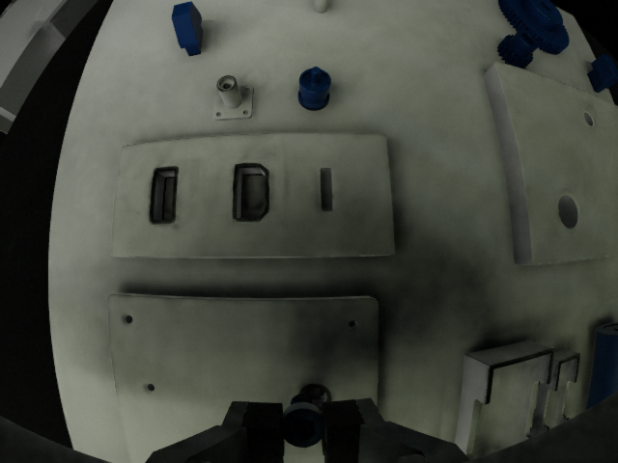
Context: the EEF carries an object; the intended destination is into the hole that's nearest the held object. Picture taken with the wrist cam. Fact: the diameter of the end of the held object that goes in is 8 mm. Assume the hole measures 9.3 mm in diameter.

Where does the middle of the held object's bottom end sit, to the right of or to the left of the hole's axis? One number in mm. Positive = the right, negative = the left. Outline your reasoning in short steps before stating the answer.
Leading end at [301, 403], hole at [314, 398]
Gap along the axis ≈ 5.8 mm
Pushed straight in, it lands at [301, 397]
Its miss has a component of 13.3 px to the left
Scale that way ≈ 2.62 px/mm
Offset = 13.3 / 2.62 = 5.1 mm
Answer: -5.1
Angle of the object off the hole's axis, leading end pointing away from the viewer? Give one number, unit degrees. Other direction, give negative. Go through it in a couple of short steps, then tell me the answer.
If it were straight, the object would be seen about 25° from end-on
It's seen about 15° from end-on
Its rear end leans 25 - 15 = 10° toward the viewer, so its leading end points away from the viewer
Answer: 10
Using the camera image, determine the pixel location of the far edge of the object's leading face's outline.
[302, 413]
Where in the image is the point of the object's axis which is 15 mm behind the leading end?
[302, 415]
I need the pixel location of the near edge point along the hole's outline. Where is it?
[314, 387]
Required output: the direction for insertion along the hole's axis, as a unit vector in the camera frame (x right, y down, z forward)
[-0.03, 0.12, 0.99]
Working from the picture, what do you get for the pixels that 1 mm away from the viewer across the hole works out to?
2.3
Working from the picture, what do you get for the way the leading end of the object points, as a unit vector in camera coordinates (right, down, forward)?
[-0.04, 0.29, 0.96]
